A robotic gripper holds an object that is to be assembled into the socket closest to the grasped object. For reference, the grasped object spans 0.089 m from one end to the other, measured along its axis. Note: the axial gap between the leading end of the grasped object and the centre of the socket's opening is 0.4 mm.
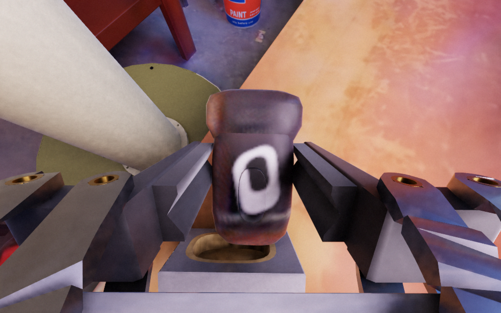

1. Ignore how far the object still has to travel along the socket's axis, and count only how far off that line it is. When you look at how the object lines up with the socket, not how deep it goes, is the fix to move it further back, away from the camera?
No

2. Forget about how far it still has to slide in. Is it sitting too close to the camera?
No

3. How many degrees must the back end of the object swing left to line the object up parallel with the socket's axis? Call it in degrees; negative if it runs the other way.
0

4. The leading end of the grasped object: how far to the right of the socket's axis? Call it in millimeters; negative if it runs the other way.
11.4

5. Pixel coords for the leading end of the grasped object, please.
(250, 238)

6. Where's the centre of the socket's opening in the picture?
(232, 245)

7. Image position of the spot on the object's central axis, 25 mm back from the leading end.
(251, 200)

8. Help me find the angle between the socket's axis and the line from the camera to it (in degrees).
58°

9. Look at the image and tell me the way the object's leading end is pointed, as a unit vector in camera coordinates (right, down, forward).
[-0.03, 0.99, 0.10]

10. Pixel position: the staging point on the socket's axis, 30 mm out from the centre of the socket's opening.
(232, 196)

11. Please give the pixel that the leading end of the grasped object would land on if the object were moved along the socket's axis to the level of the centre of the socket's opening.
(250, 239)

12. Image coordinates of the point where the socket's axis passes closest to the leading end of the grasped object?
(232, 244)

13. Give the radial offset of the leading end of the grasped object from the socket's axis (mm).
12.9 mm
